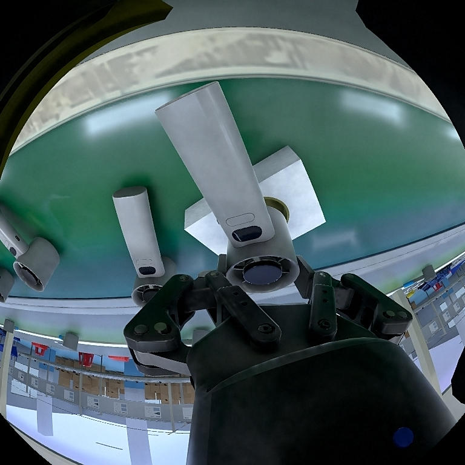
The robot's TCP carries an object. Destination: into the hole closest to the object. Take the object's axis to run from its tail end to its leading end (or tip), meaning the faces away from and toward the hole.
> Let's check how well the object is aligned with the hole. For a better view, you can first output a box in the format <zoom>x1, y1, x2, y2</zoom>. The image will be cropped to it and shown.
<zoom>190, 170, 330, 310</zoom>
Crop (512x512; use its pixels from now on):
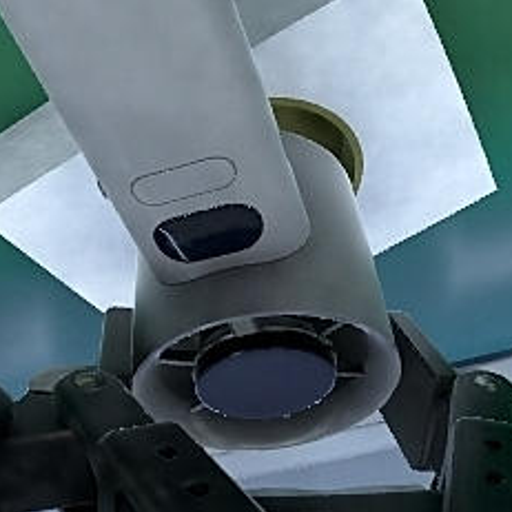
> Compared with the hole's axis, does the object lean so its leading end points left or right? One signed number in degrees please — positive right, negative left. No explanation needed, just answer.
7.8
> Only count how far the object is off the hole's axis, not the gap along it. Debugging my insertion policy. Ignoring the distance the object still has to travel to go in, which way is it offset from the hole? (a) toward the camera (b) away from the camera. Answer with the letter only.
a
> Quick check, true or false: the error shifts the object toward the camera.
True
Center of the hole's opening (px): (253, 191)
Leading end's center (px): (246, 209)
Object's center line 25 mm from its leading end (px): (255, 285)
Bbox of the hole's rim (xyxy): [146, 105, 355, 262]
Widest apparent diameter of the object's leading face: 213 px
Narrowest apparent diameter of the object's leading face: 150 px
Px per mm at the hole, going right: 3.7
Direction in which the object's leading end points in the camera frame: [0.00, -0.73, 0.68]
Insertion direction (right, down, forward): [-0.14, -0.72, 0.68]
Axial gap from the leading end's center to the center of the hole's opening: 8.1 mm
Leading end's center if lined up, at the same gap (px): (260, 212)
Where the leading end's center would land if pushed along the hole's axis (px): (239, 187)
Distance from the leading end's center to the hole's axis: 4.4 mm
